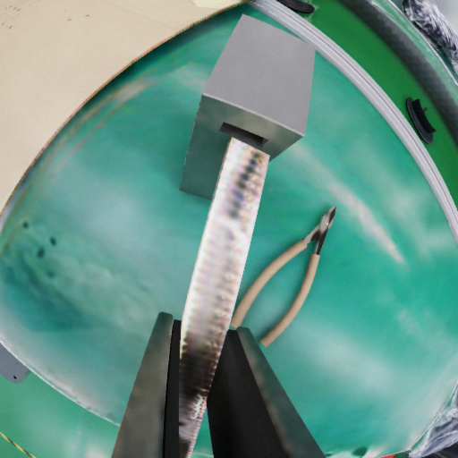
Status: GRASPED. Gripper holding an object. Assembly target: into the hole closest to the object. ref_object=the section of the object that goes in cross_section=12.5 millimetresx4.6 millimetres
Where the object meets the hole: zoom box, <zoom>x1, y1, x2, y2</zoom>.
<zoom>150, 90, 350, 290</zoom>
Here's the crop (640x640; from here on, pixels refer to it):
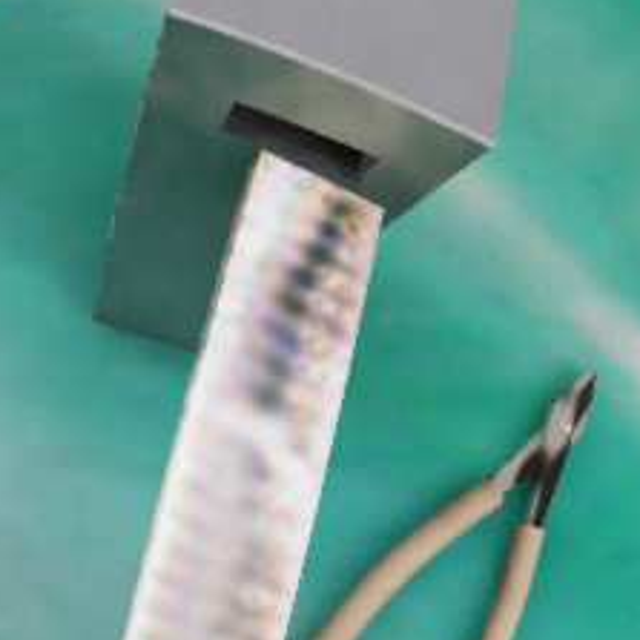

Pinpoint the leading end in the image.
[317, 180]

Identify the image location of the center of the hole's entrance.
[299, 143]

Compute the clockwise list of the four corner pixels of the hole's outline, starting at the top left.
[235, 101], [380, 159], [356, 182], [220, 130]

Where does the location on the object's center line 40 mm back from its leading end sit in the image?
[203, 618]

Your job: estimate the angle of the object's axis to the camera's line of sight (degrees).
66 degrees

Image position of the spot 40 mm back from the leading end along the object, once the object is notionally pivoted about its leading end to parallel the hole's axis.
[195, 622]

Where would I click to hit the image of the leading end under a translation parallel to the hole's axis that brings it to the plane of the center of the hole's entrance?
[321, 167]

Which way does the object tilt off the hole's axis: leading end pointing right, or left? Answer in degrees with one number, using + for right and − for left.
-1

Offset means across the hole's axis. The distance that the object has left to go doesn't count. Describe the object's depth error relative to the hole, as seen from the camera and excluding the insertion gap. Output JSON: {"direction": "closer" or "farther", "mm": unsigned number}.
{"direction": "farther", "mm": 3.2}

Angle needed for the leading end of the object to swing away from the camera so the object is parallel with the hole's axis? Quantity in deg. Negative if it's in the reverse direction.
+4

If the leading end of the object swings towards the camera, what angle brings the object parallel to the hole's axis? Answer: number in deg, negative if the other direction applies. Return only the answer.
-4
